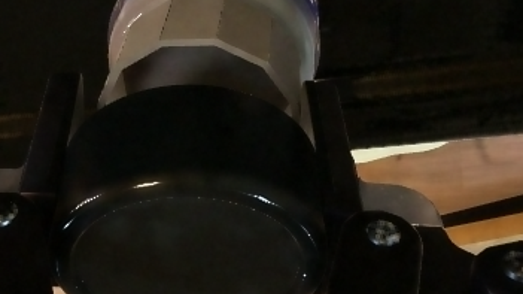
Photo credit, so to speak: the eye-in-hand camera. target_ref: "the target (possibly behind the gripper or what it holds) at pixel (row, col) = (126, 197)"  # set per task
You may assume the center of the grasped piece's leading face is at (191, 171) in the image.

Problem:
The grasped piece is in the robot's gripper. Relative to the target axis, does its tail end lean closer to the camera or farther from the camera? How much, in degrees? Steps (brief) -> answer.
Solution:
If it were straight, the grasped piece would be seen about 40° from end-on
It's seen about 49° from end-on
Its tail end leans 49 - 40 = 9° farther from the camera, so its leading end points closer to the camera
So: farther, 9°
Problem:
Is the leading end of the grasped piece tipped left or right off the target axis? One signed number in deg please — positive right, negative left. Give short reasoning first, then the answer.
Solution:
Leading end at (191, 171)
20 mm back along its center line: (188, 265)
If it were straight, that would be at (175, 250)
The difference has a component of 15.4 px right
At about 6.27 px/mm, that's 15.4 / 6.27 = 2.5 mm
Its tail end leans asin(2.5 / 20) = 7° that way, so its leading end points left
So: -7
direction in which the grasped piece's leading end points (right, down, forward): [0.07, -0.70, 0.71]
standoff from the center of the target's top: 12.8 mm
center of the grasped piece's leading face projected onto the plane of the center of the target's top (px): (200, 129)
